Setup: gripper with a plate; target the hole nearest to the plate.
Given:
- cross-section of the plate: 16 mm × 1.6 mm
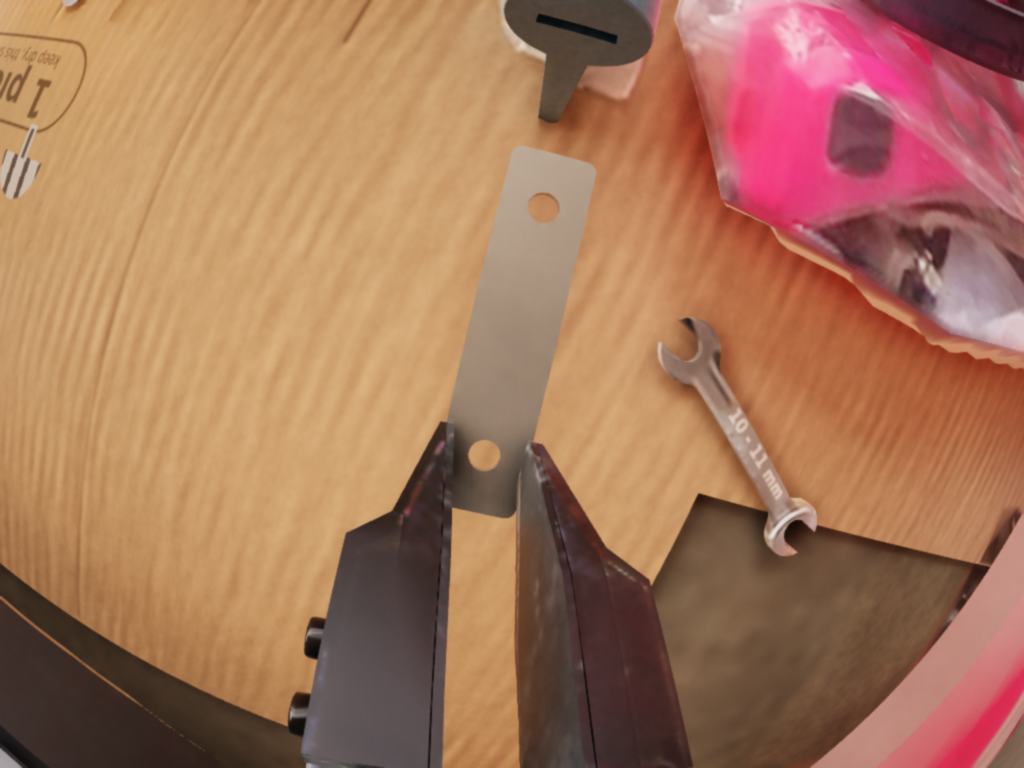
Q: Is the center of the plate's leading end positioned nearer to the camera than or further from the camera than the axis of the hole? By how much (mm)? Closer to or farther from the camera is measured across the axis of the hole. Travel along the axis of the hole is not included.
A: nearer, 5.2 mm

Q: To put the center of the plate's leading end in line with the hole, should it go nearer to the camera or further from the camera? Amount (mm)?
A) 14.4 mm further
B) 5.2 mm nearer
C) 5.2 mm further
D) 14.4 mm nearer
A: C

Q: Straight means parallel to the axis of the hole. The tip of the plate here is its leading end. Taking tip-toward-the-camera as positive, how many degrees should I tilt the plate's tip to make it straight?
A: 4 degrees

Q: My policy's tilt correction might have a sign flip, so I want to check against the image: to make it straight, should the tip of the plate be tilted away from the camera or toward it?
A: The tip should be tilted toward the camera.

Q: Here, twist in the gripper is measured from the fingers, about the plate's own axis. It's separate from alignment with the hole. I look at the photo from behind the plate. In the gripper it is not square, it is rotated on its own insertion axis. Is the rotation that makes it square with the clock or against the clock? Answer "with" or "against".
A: with

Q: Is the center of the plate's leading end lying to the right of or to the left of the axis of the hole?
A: right

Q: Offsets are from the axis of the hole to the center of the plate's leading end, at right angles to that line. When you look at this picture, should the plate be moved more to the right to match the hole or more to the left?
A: left

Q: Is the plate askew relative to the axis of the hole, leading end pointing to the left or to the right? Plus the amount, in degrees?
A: left, 1 deg

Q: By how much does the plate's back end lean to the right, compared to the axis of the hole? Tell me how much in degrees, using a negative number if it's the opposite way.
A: +1

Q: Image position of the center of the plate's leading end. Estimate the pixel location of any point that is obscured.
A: [556, 155]

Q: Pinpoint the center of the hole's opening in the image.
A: [577, 28]

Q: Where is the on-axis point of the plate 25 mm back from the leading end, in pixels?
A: [525, 281]

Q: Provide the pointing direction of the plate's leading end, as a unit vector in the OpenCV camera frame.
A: [0.23, -0.97, -0.07]

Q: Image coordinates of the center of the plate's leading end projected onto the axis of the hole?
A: [540, 160]
